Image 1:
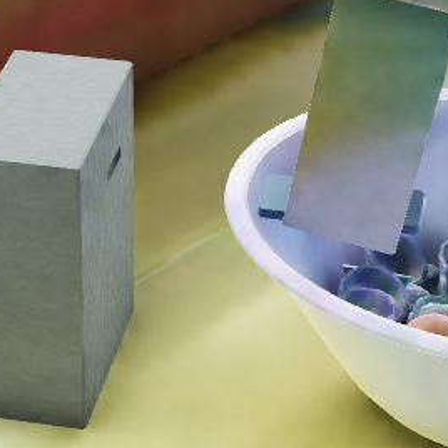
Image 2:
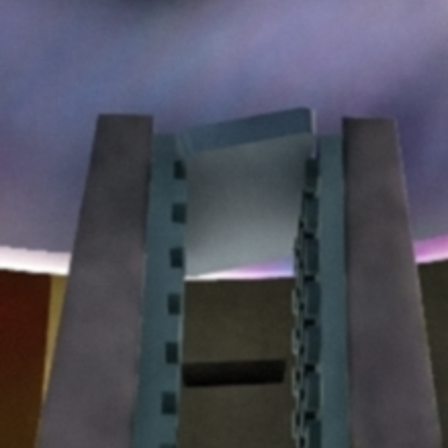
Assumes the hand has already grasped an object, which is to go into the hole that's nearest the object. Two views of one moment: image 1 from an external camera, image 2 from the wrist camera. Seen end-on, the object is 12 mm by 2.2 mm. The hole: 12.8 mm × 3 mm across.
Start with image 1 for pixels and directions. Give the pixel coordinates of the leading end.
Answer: [260, 194]
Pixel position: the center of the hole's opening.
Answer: [114, 164]
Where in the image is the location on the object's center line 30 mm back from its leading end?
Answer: [402, 210]
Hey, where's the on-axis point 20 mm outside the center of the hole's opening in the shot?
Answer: [206, 174]
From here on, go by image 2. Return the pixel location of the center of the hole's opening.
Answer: [233, 373]
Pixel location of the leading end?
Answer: [236, 259]
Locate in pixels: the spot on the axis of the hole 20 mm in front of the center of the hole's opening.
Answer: [235, 323]
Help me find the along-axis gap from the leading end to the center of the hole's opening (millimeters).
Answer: 31.9 mm
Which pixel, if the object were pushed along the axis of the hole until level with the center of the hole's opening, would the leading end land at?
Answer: [234, 347]
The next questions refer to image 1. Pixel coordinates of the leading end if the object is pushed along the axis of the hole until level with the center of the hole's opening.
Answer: [114, 177]
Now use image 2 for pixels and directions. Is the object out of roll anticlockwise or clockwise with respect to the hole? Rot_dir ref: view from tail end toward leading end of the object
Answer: Anticlockwise
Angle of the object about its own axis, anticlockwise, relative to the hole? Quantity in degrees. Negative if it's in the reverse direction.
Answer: +11
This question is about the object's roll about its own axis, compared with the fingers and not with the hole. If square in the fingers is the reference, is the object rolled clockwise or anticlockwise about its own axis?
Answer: Anticlockwise
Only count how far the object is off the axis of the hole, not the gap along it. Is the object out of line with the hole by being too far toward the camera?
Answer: No
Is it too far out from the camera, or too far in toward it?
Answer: Too far out from the camera, 3.2 mm.
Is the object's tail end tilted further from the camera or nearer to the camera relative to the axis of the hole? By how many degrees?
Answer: Nearer, 1 degree
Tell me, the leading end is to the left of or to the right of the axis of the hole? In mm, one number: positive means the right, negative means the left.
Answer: 0.0
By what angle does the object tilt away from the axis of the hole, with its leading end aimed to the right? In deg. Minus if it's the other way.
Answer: -1
